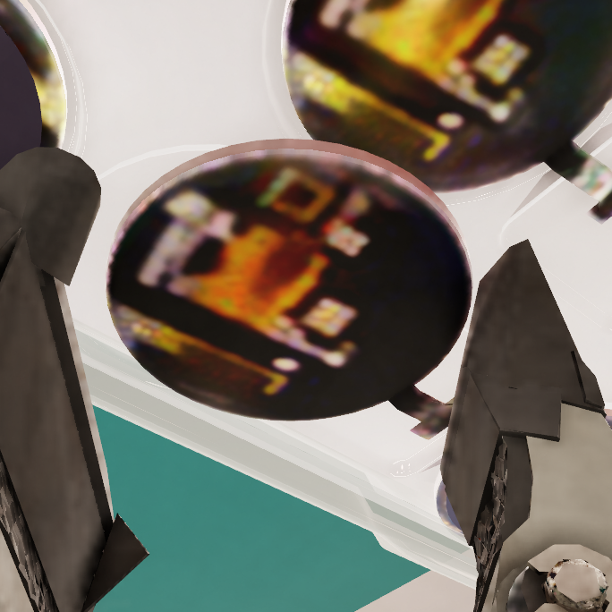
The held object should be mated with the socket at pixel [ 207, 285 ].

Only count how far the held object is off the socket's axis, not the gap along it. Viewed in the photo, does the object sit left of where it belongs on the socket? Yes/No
No
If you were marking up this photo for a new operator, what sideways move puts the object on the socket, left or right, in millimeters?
Left, 11 mm
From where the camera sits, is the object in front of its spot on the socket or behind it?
in front
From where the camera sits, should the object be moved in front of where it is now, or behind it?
behind
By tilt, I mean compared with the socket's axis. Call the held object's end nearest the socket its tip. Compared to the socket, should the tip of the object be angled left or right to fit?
Left.
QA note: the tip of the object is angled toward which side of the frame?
Right
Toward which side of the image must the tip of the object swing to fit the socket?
Left
